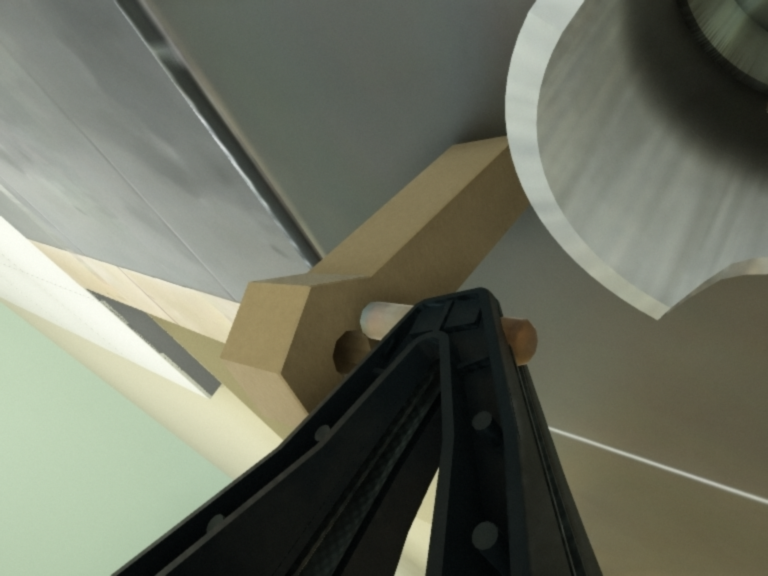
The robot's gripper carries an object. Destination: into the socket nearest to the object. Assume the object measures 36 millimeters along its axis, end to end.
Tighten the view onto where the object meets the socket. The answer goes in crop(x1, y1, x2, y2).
crop(260, 210, 480, 430)
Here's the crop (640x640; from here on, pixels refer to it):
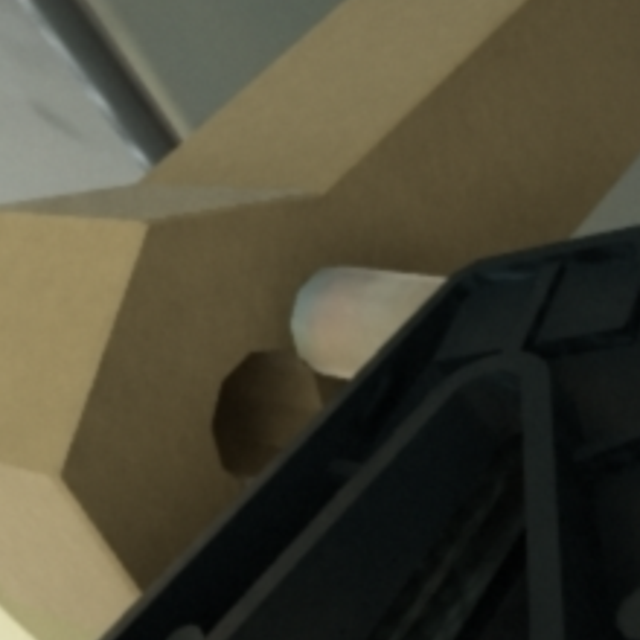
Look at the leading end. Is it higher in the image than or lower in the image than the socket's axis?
Higher
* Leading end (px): [326, 318]
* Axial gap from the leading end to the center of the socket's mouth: 1 mm
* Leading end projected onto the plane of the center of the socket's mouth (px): [320, 318]
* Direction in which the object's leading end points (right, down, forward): [-0.66, -0.06, 0.75]
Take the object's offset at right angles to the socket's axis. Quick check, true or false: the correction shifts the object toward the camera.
True
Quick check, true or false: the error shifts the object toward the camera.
False
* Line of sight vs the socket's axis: 40°
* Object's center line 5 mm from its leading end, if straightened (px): [376, 324]
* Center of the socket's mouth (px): [268, 419]
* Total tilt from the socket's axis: 1°
